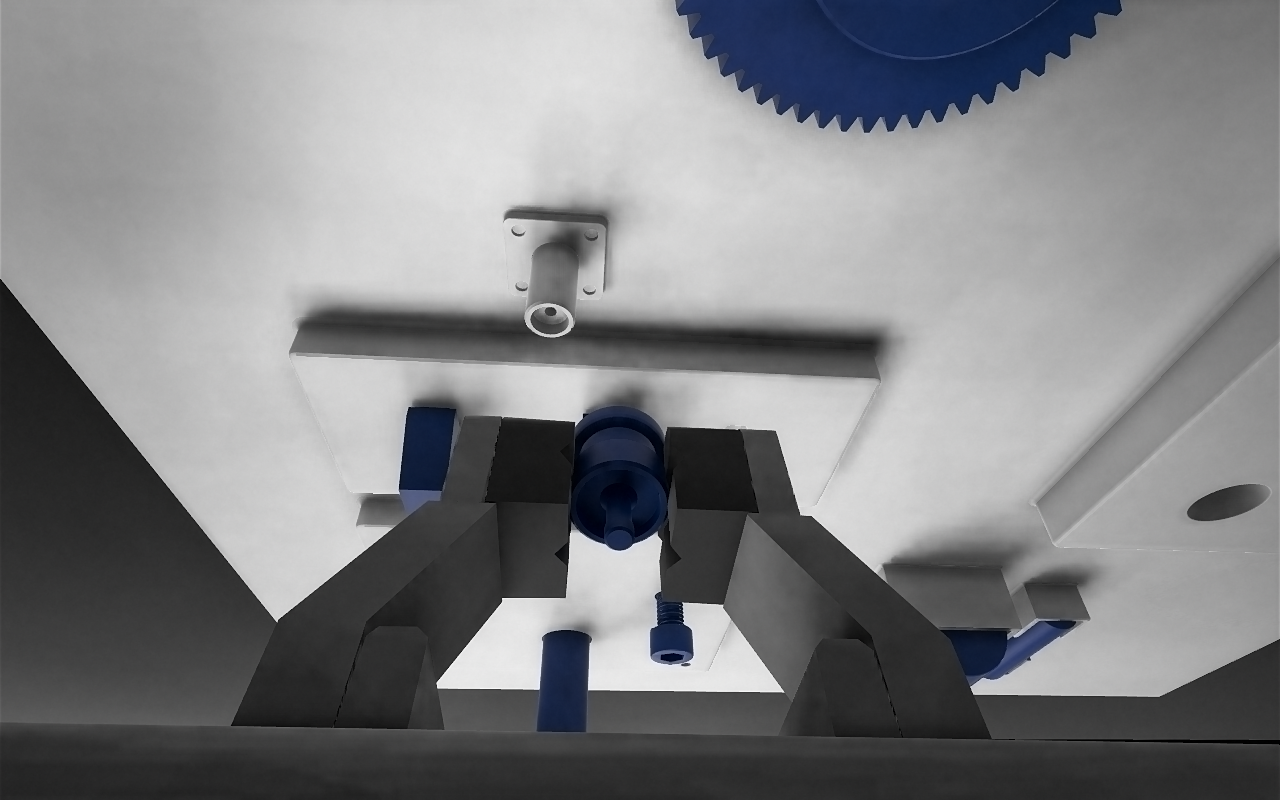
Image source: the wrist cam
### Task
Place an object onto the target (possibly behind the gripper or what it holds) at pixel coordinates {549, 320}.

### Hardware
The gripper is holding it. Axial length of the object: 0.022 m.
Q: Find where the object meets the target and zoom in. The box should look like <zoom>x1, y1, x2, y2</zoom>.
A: <zoom>400, 230, 840, 670</zoom>
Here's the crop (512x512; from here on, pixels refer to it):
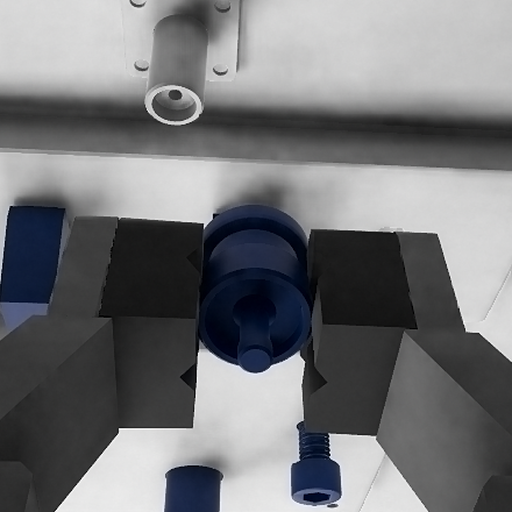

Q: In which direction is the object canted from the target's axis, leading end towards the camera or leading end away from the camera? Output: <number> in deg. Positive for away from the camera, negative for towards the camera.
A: 24

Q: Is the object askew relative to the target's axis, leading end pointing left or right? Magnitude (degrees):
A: Right, 1 degree

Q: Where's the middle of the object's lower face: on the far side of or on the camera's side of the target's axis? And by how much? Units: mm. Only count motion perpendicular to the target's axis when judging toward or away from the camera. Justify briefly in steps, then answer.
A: Leading end at (253, 253), target at (174, 105)
Gap along the axis ≈ 22.4 mm
Pushed straight on, it lands at (254, 128)
Its miss has a component of 18.0 px away from the camera
Scale that way ≈ 4.99 px/mm
Offset = 18.0 / 4.99 = 3.6 mm
So: Far side, 3.6 mm

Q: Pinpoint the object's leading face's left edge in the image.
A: (195, 250)

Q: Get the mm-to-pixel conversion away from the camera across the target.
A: 5.1

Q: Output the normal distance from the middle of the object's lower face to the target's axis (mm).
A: 12.1 mm
